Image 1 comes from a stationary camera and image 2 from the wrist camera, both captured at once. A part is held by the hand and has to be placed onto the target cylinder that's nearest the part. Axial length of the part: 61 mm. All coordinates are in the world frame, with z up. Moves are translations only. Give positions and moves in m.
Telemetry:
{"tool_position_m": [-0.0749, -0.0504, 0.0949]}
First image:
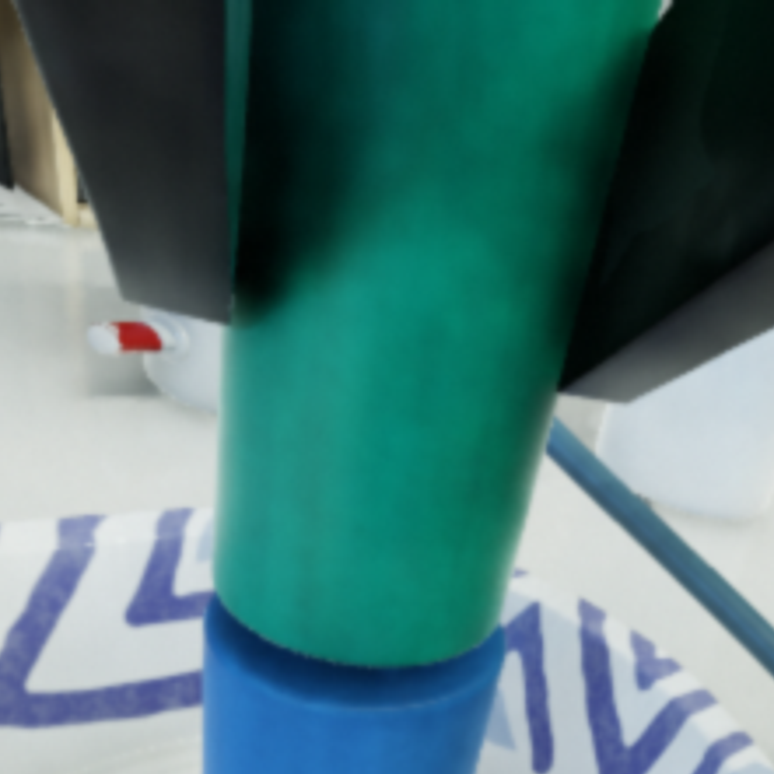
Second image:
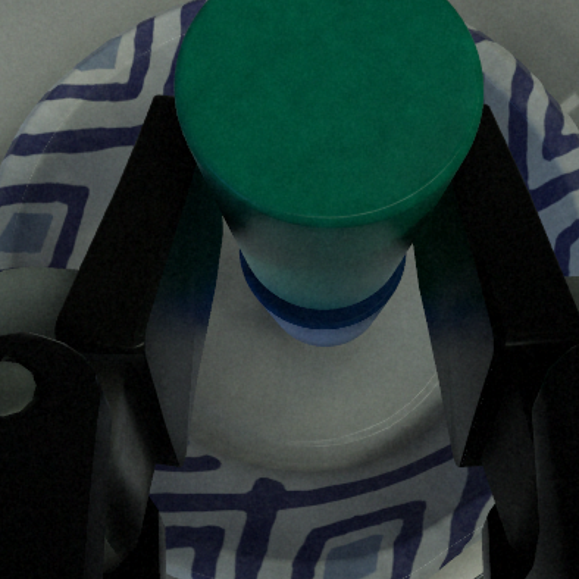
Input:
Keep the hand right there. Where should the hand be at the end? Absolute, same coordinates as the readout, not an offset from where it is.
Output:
[-0.0749, -0.0504, 0.0949]
